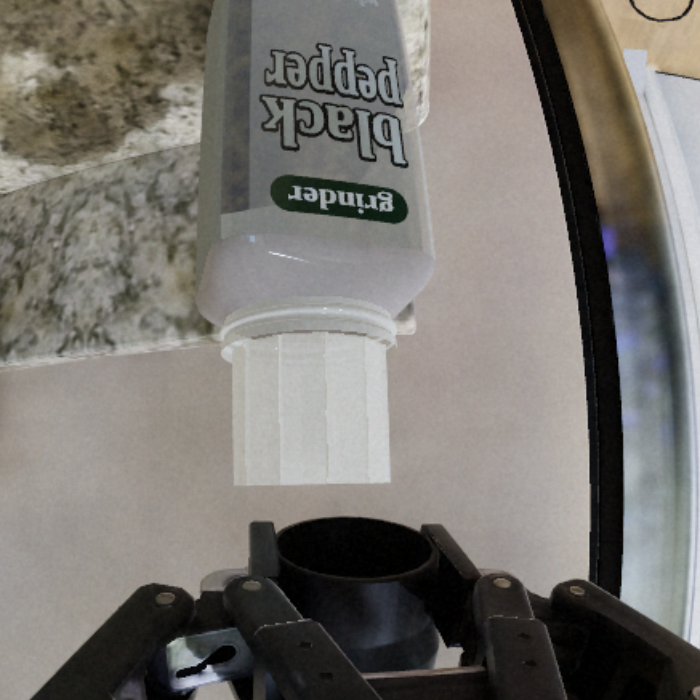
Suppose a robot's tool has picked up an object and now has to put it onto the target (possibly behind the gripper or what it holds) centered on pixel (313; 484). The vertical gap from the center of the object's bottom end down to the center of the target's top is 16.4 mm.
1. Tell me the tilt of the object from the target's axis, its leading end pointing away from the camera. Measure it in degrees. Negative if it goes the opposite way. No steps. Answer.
-17
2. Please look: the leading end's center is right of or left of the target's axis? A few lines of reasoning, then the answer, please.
Leading end at x=354, y=543, target at x=313, y=484
Gap along the axis ≈ 16.4 mm
Pushed straight on, it lands at x=353, y=483
Its miss has a component of 40.6 px right
Scale that way ≈ 3.72 px/mm
Offset = 40.6 / 3.72 = 10.9 mm
Answer: right
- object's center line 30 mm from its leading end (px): x=349, y=636
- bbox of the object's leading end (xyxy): [268, 514, 439, 581]
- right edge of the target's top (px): x=391, y=483
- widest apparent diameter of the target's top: 156 px
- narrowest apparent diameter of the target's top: 0 px
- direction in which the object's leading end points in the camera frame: [0.01, -0.96, -0.29]
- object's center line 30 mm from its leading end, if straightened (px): x=354, y=648
